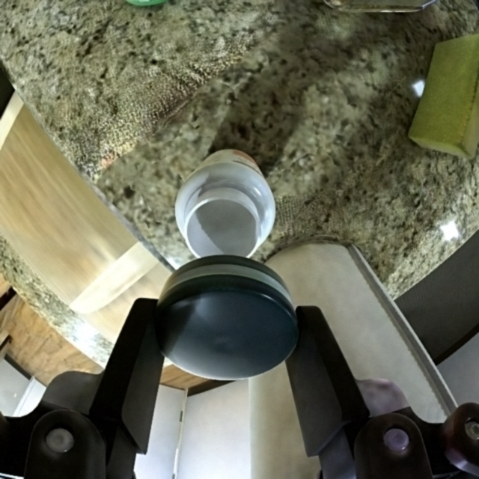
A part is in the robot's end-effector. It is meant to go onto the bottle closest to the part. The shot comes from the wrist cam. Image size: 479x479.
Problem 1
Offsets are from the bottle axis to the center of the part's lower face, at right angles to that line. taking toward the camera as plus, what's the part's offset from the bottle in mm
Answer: -10 mm

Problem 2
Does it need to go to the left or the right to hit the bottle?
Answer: left

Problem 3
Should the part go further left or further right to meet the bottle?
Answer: left

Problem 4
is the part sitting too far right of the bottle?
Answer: yes
